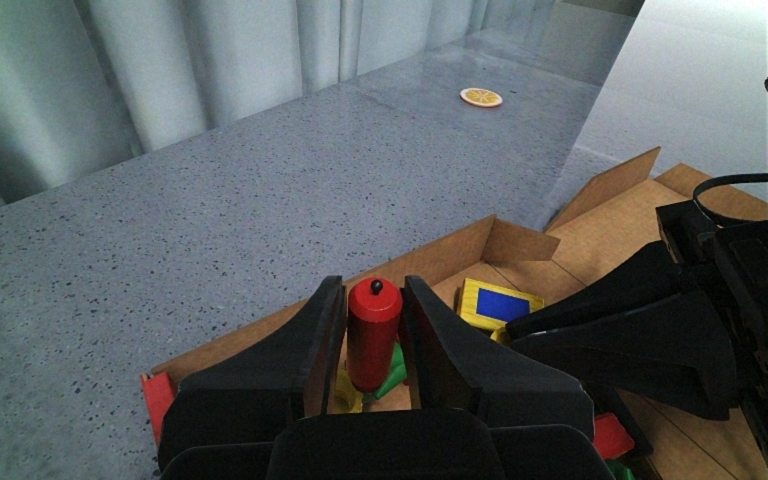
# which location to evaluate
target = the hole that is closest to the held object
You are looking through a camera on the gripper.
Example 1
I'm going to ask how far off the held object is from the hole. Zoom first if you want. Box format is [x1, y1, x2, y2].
[280, 270, 470, 460]
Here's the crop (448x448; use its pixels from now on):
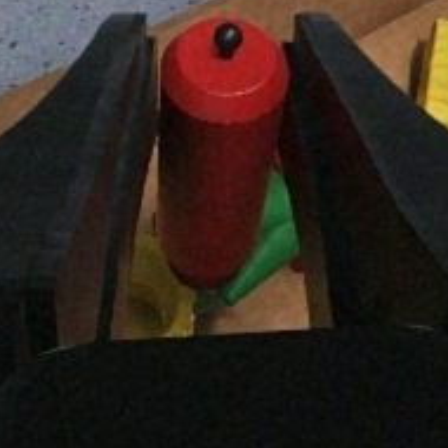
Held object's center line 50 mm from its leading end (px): [224, 69]
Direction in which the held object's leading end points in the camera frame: [-0.08, 0.73, 0.68]

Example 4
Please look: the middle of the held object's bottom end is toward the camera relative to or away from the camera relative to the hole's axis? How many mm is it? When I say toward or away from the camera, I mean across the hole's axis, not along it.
Toward, 0.6 mm
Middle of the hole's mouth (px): [128, 296]
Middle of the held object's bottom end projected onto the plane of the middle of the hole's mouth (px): [199, 301]
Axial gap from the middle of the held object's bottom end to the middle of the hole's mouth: 16.0 mm
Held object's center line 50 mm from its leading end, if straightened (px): [226, 71]

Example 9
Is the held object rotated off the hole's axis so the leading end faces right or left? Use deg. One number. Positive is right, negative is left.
0

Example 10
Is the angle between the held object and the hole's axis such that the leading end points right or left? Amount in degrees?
0°
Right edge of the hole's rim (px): [181, 297]
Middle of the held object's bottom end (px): [204, 258]
